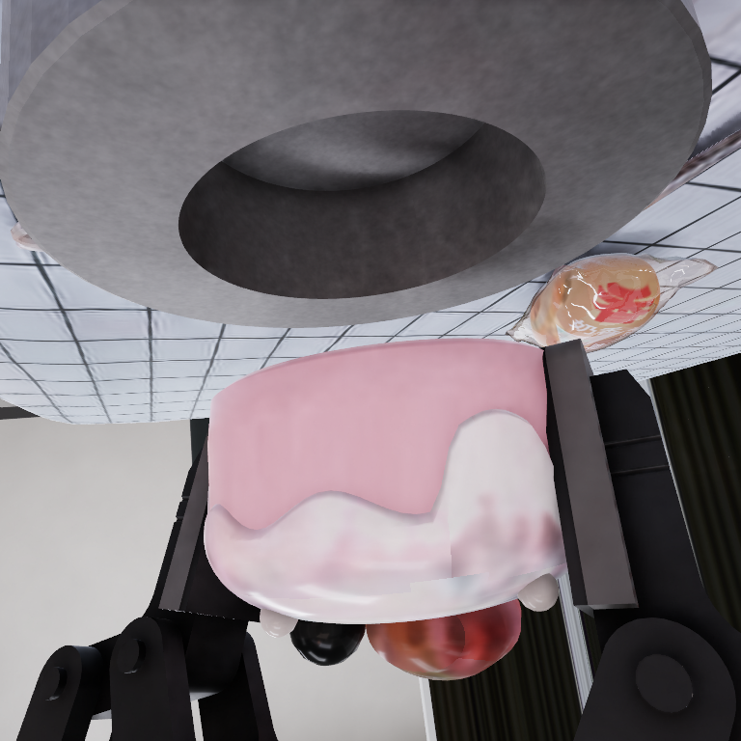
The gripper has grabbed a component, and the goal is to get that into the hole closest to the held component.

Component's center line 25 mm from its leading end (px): (401, 518)
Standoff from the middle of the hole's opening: 29.3 mm
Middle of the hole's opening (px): (364, 234)
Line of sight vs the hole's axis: 63°
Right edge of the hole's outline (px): (540, 209)
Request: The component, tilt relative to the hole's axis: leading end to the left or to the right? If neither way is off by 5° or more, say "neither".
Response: neither
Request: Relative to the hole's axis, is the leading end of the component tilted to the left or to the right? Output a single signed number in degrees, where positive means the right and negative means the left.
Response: 1
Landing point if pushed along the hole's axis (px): (366, 241)
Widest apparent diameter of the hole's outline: 370 px
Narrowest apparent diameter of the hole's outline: 181 px
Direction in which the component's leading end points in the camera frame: [-0.11, -0.97, 0.22]
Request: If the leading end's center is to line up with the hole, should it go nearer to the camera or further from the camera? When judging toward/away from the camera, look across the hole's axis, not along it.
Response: Nearer
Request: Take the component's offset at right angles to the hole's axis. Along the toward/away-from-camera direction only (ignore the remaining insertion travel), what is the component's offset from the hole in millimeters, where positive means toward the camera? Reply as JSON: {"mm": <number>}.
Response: {"mm": -3.4}
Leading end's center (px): (385, 383)
